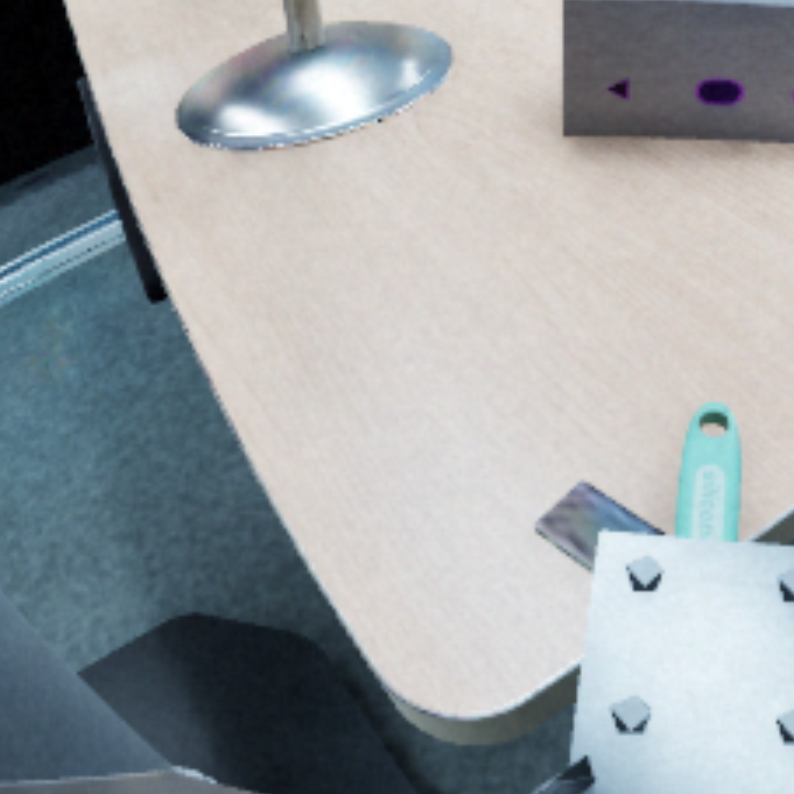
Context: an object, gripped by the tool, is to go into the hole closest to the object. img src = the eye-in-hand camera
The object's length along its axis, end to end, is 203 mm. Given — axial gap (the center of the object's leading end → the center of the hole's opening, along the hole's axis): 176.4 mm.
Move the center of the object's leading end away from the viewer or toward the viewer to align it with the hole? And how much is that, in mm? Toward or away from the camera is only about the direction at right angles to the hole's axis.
0.8 mm toward
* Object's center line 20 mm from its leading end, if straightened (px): (720, 464)
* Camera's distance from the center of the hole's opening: 36.7 cm
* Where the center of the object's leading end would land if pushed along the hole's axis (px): (695, 96)
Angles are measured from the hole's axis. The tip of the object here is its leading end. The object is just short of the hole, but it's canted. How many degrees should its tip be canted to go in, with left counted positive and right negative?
+7°
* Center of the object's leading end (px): (715, 404)
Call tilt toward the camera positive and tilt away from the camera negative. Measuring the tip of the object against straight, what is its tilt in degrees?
+8°
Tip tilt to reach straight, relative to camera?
8° away from the camera.
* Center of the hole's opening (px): (719, 92)
